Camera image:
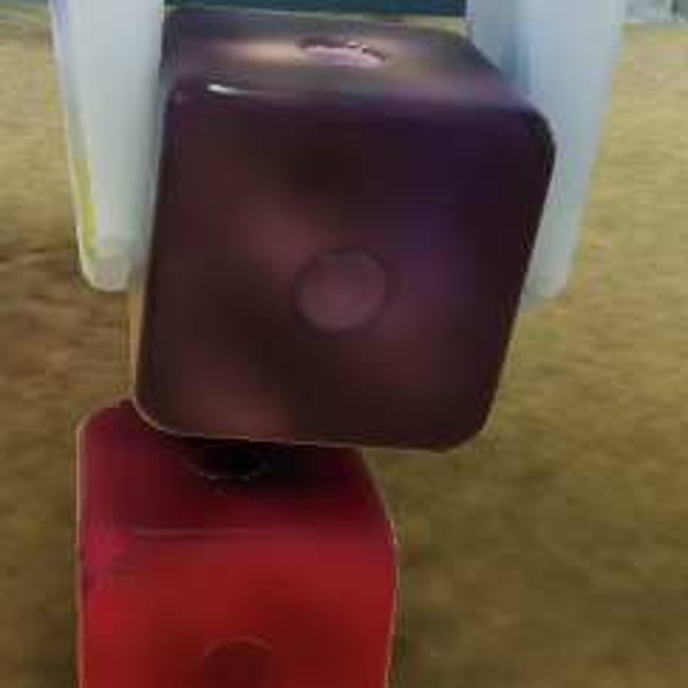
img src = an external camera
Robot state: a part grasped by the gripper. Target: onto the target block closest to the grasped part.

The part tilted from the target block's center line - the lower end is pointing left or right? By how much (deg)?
5.4° left
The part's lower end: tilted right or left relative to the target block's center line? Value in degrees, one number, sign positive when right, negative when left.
-5.4
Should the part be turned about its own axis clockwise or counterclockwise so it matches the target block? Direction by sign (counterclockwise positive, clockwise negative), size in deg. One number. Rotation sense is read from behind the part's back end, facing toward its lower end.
+1.4
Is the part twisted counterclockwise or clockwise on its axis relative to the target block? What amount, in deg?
1.4° clockwise
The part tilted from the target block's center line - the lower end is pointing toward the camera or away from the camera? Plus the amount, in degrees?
2.4° away
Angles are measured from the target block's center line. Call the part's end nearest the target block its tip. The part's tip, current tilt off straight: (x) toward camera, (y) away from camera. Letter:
y
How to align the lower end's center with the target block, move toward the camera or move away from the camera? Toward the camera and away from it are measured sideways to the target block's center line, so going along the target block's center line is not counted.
Toward
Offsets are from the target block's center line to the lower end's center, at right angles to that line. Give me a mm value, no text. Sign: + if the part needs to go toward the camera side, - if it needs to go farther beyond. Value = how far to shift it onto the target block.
4
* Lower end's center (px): (288, 368)
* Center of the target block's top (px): (226, 456)
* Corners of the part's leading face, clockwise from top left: (130, 288), (408, 311), (482, 466), (135, 441)
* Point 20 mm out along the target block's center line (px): (233, 289)
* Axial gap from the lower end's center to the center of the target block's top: 9 mm
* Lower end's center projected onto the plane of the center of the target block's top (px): (283, 441)
